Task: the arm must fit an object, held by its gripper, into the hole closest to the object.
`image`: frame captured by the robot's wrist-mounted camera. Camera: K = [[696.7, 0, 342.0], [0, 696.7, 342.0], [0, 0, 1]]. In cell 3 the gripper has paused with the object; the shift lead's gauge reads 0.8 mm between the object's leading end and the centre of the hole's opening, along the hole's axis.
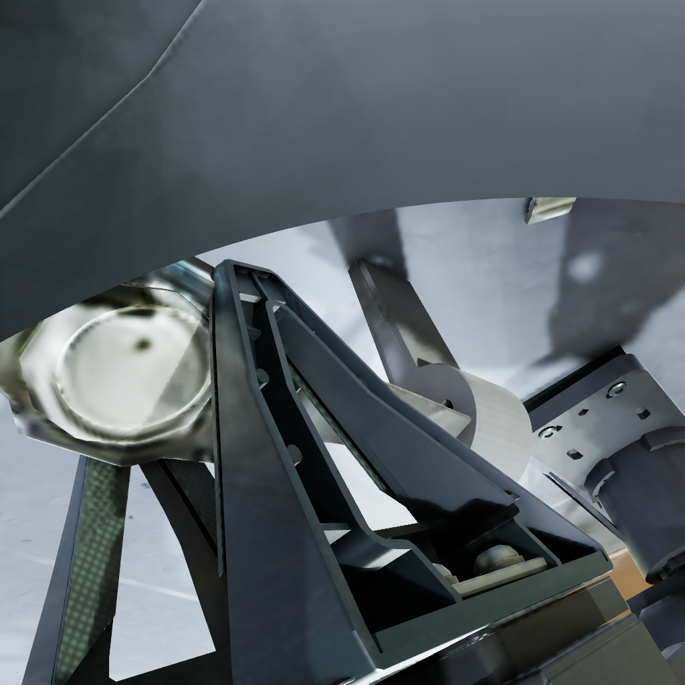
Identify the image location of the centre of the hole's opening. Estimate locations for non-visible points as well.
[424, 425]
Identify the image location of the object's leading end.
[447, 444]
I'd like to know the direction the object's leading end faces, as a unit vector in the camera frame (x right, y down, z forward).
[0.73, 0.30, 0.62]
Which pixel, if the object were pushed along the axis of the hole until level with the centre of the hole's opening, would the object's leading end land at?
[449, 444]
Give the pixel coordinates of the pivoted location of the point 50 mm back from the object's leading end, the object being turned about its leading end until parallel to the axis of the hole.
[313, 403]
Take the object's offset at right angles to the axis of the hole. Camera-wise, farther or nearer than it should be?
Nearer
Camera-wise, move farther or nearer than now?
Farther
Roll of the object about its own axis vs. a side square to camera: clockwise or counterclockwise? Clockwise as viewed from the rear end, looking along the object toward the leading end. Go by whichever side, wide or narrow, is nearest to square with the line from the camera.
Clockwise
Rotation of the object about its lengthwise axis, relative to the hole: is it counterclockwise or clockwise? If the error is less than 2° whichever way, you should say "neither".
Counterclockwise
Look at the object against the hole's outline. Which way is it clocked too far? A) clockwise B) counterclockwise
B
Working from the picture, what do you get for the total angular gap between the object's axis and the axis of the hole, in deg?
1°
